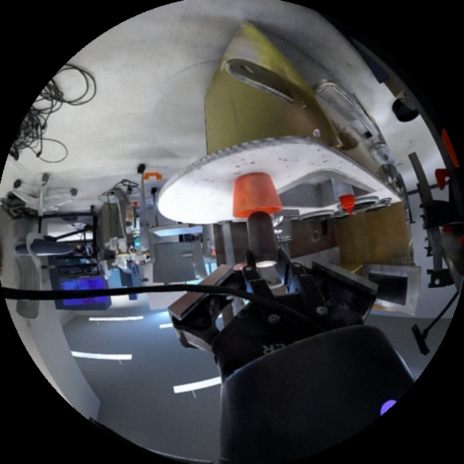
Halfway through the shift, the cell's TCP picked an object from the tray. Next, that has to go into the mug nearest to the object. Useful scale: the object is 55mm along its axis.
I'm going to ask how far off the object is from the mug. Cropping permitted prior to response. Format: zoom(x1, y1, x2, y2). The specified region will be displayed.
zoom(200, 180, 300, 280)
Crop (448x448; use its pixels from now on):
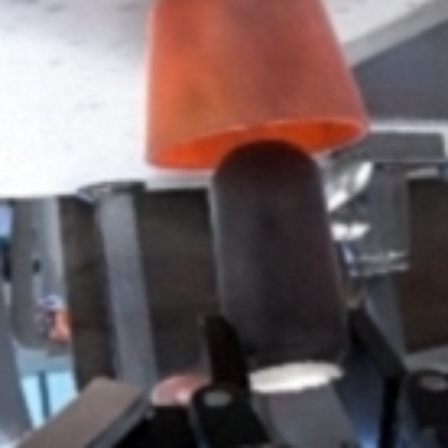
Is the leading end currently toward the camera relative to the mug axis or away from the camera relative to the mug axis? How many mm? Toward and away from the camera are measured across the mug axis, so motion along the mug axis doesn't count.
Can't tell exactly from this view: probably between 8.0 mm toward and 11.0 mm away. I'd look again from closer, or from another side.
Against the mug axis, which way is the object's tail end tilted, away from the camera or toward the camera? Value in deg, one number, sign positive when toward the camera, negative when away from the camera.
22
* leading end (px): (263, 166)
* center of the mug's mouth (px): (258, 148)
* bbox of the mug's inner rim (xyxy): [154, 121, 361, 170]
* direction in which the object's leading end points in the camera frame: [-0.05, -0.89, 0.46]
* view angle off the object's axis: 59°
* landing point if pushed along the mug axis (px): (260, 148)
